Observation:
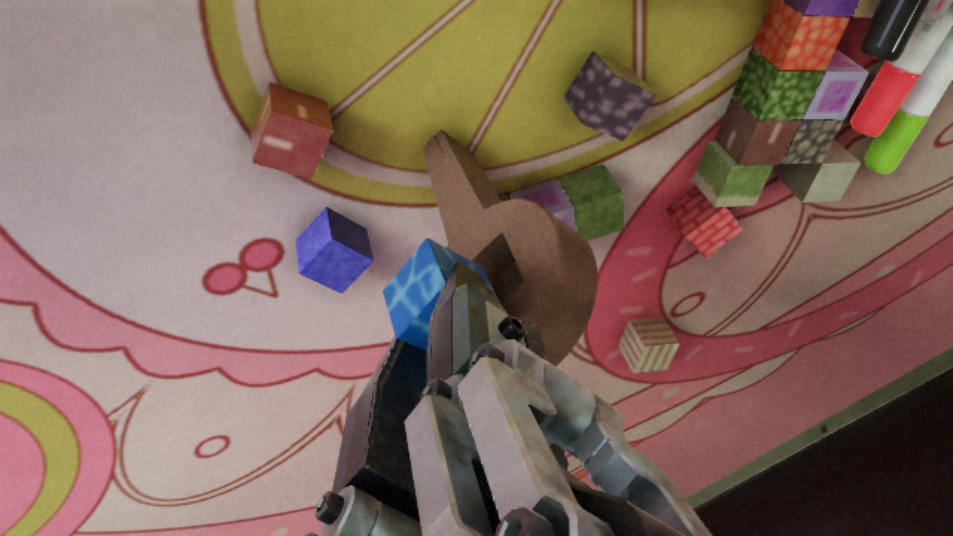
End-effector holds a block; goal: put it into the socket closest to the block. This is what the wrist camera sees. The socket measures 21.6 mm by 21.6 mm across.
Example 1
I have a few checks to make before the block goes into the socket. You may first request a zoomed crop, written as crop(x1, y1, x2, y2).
crop(230, 110, 610, 490)
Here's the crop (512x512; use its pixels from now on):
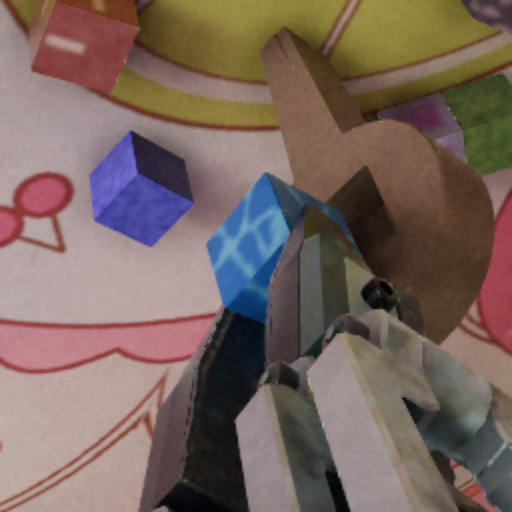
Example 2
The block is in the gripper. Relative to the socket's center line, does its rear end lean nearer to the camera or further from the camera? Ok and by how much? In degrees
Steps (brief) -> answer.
If it were straight, the block would be seen about 51° from end-on
It's seen about 55° from end-on
Its rear end leans 55 - 51 = 4° further from the camera, so its leading end points nearer to the camera
Answer: further, 4 deg
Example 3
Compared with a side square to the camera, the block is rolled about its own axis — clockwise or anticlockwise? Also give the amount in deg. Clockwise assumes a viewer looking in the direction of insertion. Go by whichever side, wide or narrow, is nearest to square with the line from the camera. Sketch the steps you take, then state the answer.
Across its leading end, its midline runs from (293, 311) to (356, 240)
Square to the camera, that would run from (302, 323) to (345, 230)
So it's rolled about 27° clockwise
Answer: clockwise, 27 deg
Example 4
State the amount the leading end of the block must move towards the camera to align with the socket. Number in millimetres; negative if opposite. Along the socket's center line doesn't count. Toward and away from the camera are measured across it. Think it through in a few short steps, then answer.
Leading end at (324, 276), socket at (345, 228)
Gap along the axis ≈ 8.2 mm
Pushed straight in, it lands at (352, 291)
Its miss has a component of 36.4 px nearer to the camera
Scale that way ≈ 3.09 px/mm
Offset = 36.4 / 3.09 = 11.8 mm
Answer: -11.8
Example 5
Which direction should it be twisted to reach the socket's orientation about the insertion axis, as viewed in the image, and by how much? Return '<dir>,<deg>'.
clockwise,4
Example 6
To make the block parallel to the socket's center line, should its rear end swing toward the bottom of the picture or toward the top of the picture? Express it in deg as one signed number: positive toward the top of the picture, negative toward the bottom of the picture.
2
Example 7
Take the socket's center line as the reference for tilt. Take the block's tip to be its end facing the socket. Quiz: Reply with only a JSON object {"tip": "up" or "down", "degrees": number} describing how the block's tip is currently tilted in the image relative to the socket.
{"tip": "up", "degrees": 2}
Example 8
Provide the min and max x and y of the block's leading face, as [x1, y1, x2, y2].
[281, 210, 372, 346]
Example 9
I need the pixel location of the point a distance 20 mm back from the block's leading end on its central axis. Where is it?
(244, 238)
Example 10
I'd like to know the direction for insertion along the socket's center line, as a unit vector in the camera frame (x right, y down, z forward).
[0.68, 0.40, 0.61]
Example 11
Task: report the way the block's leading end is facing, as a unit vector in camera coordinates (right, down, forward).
[0.73, 0.39, 0.56]
